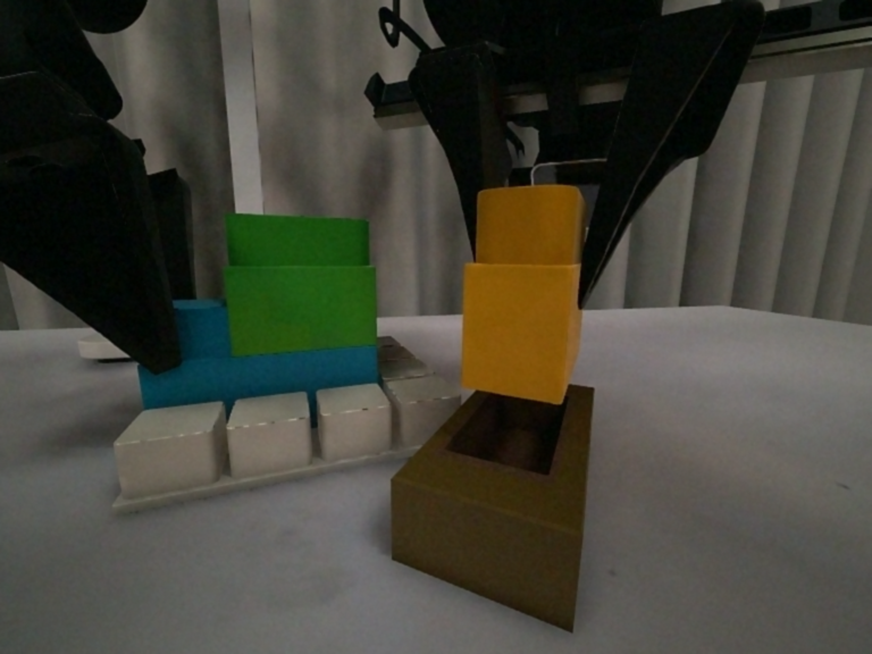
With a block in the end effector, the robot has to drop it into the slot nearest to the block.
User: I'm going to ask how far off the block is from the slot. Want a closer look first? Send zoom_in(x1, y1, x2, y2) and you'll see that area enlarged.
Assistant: zoom_in(210, 150, 700, 640)
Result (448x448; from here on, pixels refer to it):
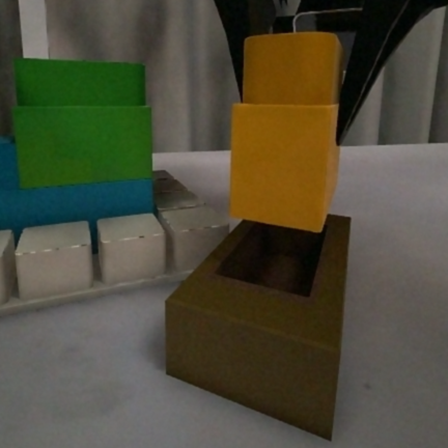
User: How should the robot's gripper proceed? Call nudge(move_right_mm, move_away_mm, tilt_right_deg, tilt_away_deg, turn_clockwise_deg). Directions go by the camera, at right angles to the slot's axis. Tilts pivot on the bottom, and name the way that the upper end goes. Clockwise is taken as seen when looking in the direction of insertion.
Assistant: nudge(-3.3, -2.6, 0, 0, -1)
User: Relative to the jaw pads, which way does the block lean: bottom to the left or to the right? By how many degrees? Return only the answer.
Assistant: 1° right
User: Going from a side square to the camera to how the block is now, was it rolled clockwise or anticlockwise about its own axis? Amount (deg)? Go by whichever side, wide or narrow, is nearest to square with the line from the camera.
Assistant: 10° clockwise
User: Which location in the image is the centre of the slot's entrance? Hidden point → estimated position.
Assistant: [279, 245]
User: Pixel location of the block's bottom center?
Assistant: [291, 198]
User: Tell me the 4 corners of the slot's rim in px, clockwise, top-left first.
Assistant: [262, 214], [327, 224], [309, 297], [213, 273]
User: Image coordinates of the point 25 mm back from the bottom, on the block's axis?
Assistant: [295, 135]
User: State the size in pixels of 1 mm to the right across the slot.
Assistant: 2.6
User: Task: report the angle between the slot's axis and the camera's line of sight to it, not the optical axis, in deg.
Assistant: 65
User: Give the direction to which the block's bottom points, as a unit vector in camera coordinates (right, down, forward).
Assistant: [-0.01, 0.98, 0.20]
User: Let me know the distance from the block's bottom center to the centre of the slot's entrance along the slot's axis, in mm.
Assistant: 19.3
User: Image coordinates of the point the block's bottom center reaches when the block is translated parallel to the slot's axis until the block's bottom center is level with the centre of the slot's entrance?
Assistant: [288, 243]
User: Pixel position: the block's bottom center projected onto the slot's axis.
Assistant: [282, 199]
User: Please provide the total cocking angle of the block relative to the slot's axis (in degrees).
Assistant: 0
